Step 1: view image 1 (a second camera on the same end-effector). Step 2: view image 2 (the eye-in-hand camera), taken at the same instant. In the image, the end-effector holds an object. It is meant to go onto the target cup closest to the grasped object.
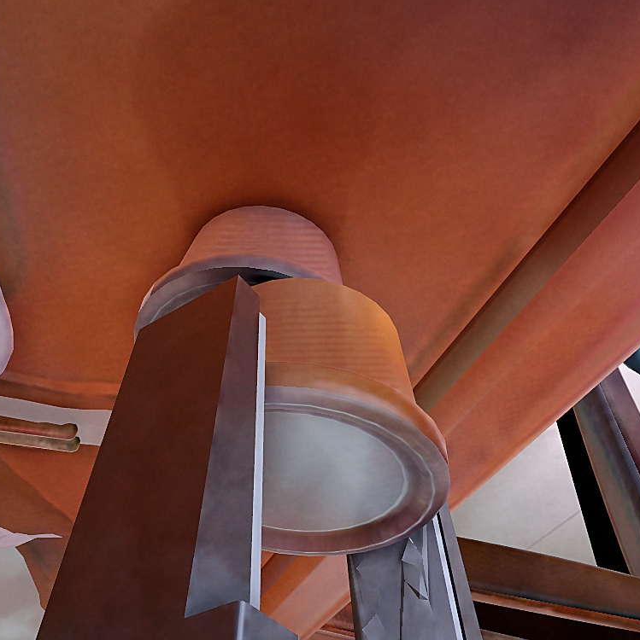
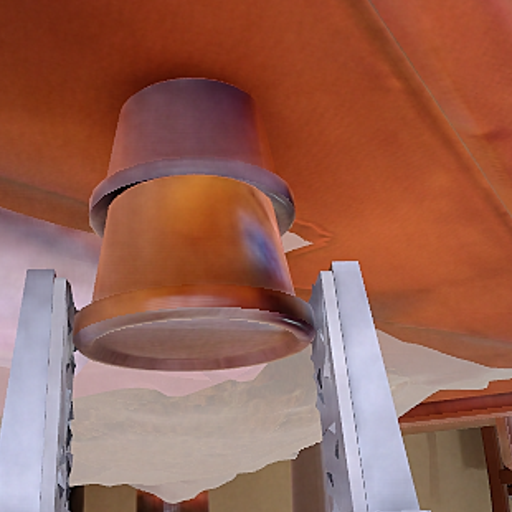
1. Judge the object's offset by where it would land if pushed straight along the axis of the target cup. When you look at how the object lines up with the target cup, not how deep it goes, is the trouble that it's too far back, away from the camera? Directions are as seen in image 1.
No
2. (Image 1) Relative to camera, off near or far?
Near
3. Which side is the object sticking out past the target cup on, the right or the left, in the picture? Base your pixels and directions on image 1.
right
